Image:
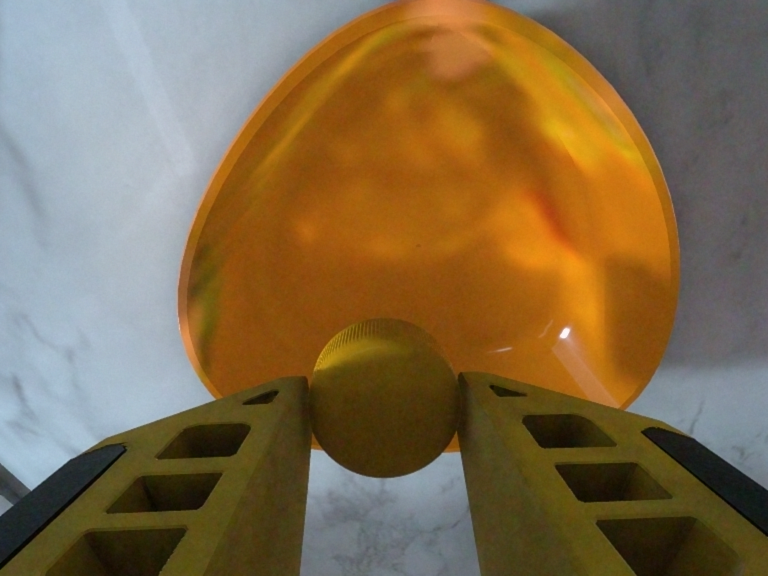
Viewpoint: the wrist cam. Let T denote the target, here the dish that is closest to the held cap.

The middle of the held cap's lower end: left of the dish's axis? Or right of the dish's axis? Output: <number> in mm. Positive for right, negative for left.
-13.0
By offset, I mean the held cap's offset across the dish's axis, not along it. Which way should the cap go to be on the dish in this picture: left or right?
right
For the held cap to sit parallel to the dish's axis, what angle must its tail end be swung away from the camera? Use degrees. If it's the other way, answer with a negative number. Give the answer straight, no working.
23
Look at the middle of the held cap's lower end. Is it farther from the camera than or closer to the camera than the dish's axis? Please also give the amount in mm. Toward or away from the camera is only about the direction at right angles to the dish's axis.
Farther, 10.9 mm
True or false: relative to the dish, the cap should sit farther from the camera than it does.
False
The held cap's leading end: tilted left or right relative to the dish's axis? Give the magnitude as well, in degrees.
Left, 3 degrees
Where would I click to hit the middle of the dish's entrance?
(438, 317)
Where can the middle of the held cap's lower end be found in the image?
(383, 386)
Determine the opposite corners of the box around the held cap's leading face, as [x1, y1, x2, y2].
[313, 317, 454, 450]
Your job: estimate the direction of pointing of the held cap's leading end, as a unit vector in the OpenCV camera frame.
[-0.02, -0.19, 0.98]
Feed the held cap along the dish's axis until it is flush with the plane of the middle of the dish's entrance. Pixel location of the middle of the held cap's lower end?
(383, 360)
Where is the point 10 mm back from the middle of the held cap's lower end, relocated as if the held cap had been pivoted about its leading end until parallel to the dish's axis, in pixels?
(384, 424)
